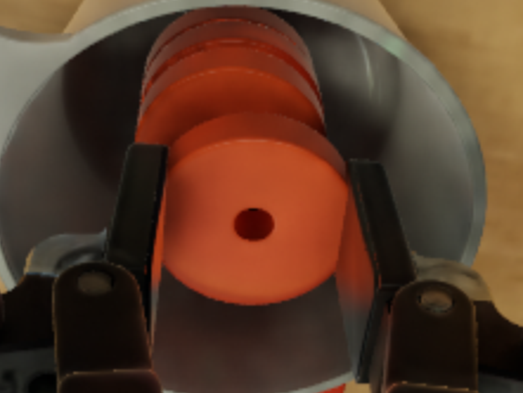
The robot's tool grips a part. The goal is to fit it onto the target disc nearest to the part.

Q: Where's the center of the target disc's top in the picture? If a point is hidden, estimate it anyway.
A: [231, 155]
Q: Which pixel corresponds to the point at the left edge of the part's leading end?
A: [152, 198]
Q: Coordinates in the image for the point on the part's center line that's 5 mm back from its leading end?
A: [252, 212]
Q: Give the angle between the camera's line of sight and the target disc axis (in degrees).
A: 31
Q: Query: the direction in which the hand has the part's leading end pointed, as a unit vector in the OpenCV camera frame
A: [-0.04, -0.38, 0.92]
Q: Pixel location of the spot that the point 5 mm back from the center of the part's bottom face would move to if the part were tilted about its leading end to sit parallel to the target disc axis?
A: [253, 211]
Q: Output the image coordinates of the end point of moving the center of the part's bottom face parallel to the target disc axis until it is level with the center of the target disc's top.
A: [250, 175]
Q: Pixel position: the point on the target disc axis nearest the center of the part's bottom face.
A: [232, 176]
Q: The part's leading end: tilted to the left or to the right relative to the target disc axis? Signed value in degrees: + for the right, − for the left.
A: +1
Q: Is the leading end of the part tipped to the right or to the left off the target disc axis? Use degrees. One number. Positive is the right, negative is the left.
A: +1
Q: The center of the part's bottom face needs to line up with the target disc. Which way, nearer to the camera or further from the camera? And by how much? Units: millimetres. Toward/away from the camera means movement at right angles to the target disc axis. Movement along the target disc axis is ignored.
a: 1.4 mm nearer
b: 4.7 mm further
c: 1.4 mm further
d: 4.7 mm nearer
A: d
